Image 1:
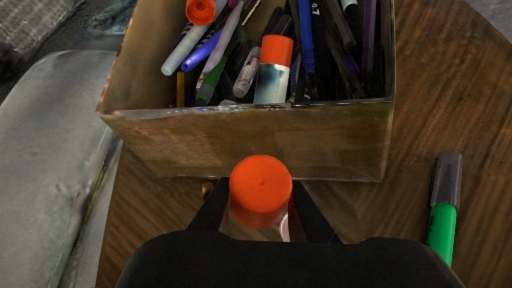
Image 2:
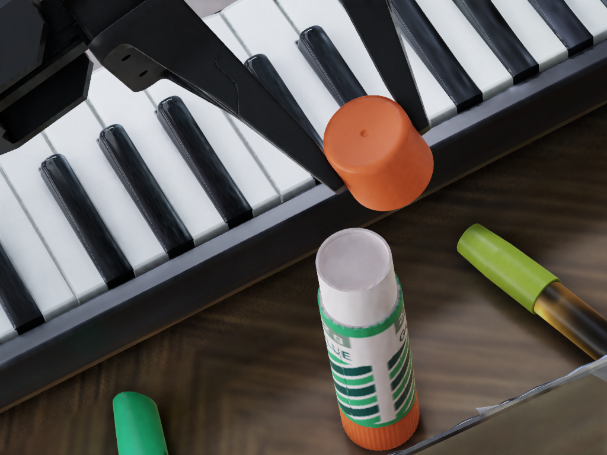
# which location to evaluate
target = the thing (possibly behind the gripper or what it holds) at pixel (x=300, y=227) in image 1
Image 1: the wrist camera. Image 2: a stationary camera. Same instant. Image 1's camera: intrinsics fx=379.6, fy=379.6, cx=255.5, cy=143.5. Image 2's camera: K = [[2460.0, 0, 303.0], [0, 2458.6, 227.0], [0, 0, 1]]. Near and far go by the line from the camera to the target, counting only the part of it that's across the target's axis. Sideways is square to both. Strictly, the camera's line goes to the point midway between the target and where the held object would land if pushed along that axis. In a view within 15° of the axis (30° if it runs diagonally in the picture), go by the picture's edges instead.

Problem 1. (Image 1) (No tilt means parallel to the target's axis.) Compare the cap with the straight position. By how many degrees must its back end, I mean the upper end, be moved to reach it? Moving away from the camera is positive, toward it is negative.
+8°
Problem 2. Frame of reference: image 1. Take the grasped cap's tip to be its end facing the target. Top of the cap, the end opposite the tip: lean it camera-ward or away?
Away
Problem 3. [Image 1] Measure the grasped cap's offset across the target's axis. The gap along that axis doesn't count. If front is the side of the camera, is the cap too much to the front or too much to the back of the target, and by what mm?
Too much to the back, 8 mm.
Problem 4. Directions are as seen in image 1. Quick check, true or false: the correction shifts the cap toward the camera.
True
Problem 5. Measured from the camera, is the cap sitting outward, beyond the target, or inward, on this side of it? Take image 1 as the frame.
Outward
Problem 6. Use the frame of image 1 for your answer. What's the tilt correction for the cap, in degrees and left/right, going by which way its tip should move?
13° right
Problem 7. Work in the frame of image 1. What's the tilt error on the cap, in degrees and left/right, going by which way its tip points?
13° left
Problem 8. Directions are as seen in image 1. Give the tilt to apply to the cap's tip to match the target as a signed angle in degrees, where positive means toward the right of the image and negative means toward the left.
+13°
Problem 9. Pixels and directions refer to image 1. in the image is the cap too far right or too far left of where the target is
too far left
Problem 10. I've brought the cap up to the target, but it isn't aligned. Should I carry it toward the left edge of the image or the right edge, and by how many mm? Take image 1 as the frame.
The right edge, 13 mm
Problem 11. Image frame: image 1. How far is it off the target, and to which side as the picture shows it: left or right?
13 mm to the left
